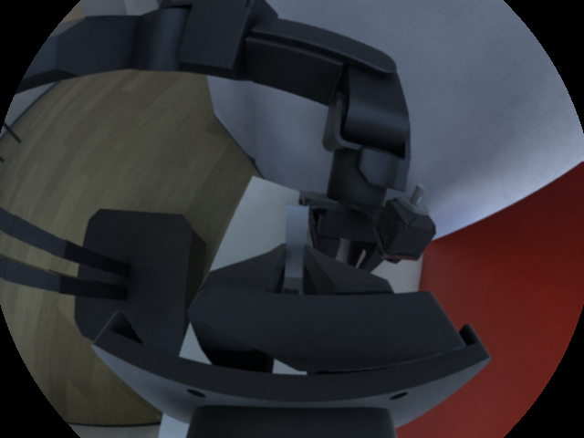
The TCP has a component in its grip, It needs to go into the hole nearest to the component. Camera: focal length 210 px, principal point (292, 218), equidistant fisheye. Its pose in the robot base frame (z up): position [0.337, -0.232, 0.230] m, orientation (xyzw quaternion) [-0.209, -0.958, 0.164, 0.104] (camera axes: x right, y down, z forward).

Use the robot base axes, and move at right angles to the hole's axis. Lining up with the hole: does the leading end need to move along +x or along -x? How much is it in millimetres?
1.1 mm -x

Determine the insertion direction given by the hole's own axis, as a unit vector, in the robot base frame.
[0.46, 0.70, -0.54]

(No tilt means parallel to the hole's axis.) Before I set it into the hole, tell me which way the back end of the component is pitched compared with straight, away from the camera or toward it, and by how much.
Toward the camera by 12°

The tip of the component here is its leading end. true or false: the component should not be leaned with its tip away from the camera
true

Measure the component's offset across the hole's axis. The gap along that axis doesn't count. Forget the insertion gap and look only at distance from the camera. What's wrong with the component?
Too close to the camera.

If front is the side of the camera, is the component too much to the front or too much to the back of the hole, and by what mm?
Too much to the front, 4.2 mm.

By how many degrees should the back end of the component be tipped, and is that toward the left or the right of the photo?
6°, toward the right.

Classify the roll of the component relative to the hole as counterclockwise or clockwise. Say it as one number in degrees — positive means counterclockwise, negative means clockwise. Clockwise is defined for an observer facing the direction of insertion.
-1

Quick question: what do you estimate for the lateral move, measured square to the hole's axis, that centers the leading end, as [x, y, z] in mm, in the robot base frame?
[-1.1, -2.1, -3.6]
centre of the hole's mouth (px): (288, 291)
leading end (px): (293, 274)
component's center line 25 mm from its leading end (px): (295, 243)
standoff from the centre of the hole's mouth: 16.7 mm
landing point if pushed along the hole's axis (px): (289, 294)
